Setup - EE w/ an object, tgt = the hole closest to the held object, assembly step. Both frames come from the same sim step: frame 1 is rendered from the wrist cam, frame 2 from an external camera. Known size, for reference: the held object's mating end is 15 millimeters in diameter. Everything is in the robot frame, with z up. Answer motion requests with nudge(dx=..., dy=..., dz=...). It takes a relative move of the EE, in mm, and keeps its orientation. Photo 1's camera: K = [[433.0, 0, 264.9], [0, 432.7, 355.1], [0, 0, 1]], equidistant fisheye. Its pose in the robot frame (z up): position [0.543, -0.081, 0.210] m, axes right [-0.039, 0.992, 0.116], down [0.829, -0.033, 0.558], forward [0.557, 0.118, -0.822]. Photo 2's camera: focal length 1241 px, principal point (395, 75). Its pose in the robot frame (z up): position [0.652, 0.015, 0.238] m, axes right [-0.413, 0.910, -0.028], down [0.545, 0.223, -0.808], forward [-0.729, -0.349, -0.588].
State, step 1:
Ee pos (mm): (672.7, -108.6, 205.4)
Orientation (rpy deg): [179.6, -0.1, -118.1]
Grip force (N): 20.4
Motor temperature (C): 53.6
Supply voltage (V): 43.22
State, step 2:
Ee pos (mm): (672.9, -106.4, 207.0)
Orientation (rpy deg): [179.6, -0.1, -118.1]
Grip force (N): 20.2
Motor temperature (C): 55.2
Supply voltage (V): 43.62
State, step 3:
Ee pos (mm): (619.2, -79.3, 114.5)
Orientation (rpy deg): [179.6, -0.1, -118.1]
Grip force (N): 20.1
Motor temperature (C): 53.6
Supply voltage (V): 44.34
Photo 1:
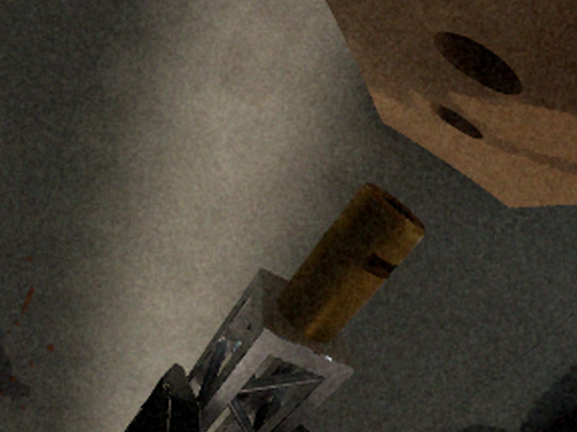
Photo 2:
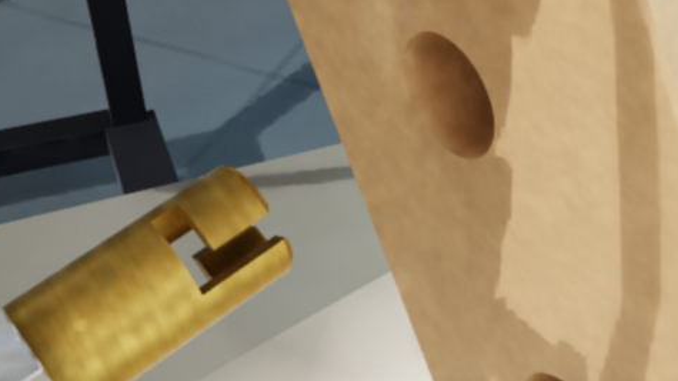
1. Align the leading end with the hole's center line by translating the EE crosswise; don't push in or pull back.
nudge(dx=-1.0, dy=-2.0, dz=0.9)
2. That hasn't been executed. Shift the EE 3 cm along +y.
nudge(dx=0.0, dy=30.0, dz=0.0)
